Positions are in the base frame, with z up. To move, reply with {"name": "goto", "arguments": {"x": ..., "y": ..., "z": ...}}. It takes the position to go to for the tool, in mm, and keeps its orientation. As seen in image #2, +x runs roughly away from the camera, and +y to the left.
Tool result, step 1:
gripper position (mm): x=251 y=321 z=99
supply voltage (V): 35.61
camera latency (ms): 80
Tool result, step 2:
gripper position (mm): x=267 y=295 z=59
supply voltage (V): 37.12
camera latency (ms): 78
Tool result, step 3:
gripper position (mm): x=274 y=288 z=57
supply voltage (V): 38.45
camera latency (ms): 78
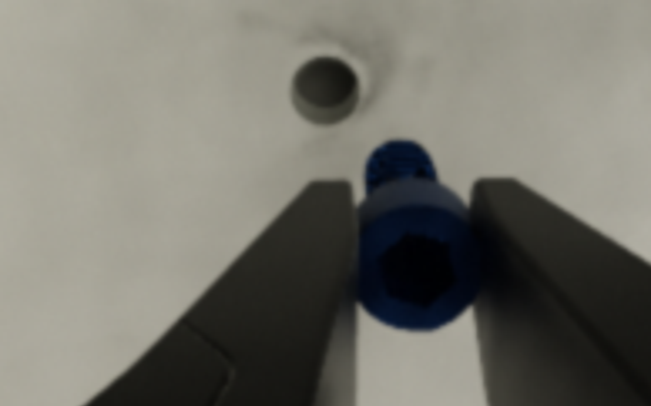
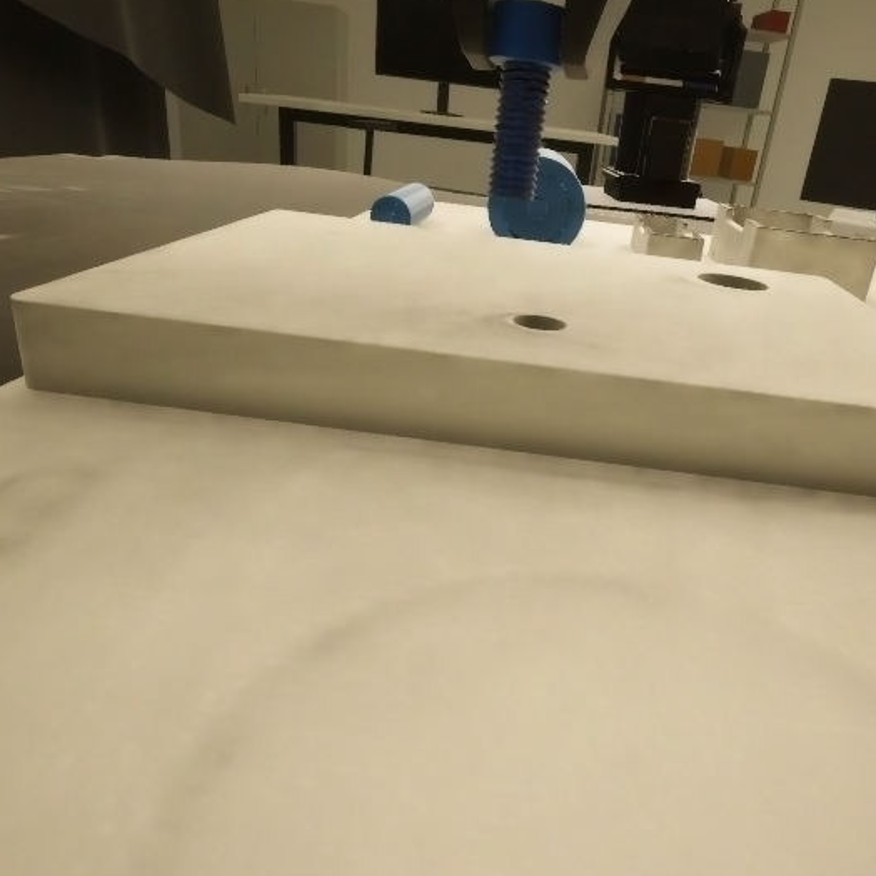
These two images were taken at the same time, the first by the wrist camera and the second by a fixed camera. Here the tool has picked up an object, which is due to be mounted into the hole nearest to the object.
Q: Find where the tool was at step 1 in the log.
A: x=251 y=321 z=99
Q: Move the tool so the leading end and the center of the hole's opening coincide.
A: {"name": "goto", "arguments": {"x": 266, "y": 281, "z": 39}}
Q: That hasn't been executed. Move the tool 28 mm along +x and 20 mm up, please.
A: {"name": "goto", "arguments": {"x": 302, "y": 288, "z": 77}}
